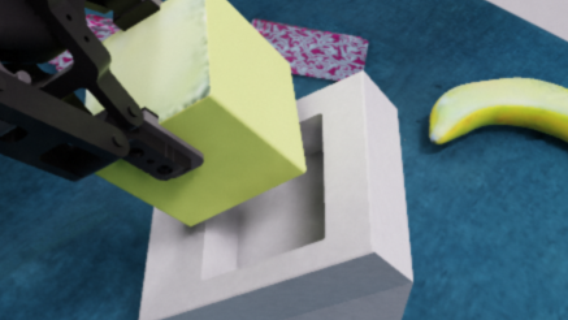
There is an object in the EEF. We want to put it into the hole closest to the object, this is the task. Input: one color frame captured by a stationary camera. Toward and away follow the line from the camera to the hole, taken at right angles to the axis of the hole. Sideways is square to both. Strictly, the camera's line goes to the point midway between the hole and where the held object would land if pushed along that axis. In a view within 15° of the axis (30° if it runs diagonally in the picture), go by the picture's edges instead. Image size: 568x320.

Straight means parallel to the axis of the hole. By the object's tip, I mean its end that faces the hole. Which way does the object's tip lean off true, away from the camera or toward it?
Away
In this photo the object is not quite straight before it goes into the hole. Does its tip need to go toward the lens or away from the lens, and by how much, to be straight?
Toward the lens, 3°
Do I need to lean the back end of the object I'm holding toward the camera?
No.
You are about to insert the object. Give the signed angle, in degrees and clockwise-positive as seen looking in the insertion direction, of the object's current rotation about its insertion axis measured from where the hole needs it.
-6°
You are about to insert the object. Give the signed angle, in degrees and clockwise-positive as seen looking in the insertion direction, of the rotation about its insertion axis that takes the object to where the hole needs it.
+6°
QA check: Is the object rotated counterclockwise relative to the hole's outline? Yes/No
Yes
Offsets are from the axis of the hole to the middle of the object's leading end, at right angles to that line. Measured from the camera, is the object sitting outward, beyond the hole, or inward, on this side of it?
Outward
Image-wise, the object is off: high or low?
High
